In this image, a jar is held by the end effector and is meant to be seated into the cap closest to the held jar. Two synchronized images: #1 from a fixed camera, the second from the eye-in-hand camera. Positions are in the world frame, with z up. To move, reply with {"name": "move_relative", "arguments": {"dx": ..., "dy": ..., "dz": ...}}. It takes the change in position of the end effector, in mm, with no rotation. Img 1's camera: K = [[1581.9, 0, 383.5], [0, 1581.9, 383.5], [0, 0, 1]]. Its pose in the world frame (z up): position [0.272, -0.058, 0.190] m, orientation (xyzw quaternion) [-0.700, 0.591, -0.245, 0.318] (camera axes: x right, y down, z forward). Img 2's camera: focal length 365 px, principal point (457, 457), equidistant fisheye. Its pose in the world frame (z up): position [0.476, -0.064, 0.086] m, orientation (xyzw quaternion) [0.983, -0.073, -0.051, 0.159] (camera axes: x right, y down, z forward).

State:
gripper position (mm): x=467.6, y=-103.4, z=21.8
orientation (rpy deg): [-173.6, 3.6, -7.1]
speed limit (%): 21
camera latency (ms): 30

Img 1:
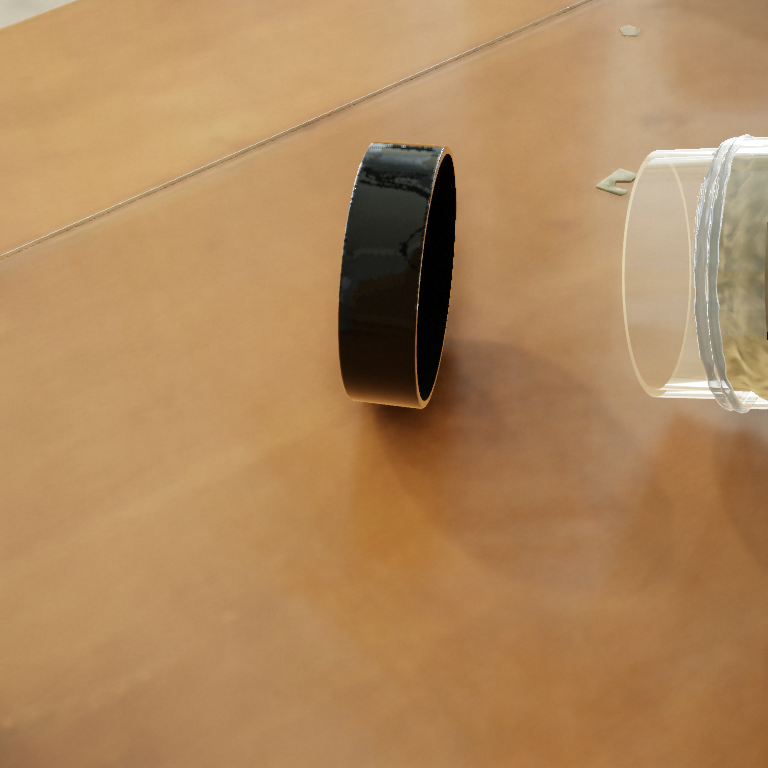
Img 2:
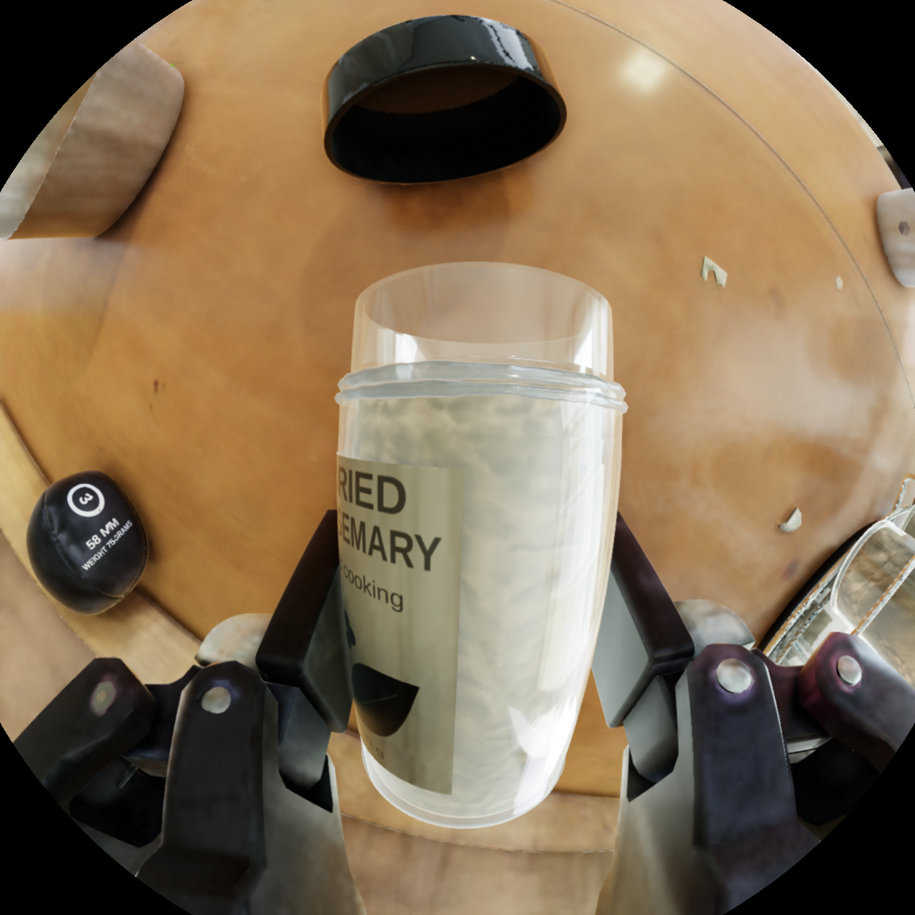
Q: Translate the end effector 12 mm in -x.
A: {"name": "move_relative", "arguments": {"dx": -12.0, "dy": 0.0, "dz": 0.0}}

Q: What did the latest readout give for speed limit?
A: 21%
